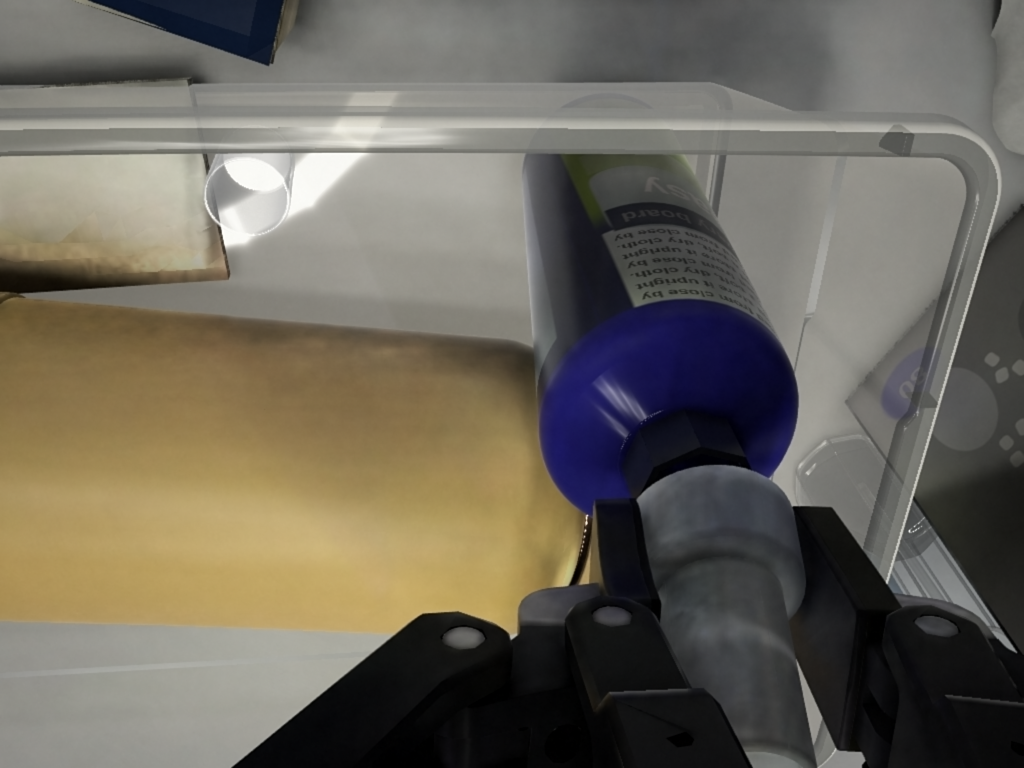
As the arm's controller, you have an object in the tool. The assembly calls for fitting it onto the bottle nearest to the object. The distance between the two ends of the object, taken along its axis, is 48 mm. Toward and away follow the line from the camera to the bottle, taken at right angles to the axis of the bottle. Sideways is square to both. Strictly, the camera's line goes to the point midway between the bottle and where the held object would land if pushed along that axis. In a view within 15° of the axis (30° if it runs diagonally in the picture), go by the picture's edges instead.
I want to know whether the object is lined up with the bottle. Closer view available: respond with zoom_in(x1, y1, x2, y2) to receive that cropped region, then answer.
zoom_in(470, 238, 1000, 768)
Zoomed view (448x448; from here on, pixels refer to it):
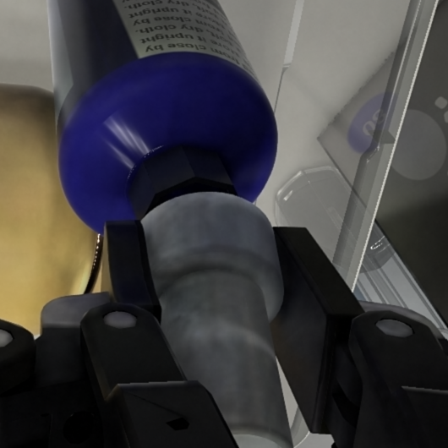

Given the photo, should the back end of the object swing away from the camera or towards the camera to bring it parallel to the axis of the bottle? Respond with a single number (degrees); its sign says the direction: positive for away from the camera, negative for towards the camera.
-1

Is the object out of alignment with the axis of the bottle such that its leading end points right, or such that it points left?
Right

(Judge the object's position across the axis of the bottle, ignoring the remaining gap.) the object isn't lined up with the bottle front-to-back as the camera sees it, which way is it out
forward, toward the camera

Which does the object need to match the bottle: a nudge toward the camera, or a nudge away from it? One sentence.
It needs a nudge away from the camera.
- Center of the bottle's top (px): (192, 220)
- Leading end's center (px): (201, 244)
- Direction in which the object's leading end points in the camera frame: [0.02, -0.59, 0.81]
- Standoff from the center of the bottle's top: 9.9 mm
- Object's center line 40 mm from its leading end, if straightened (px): (270, 408)
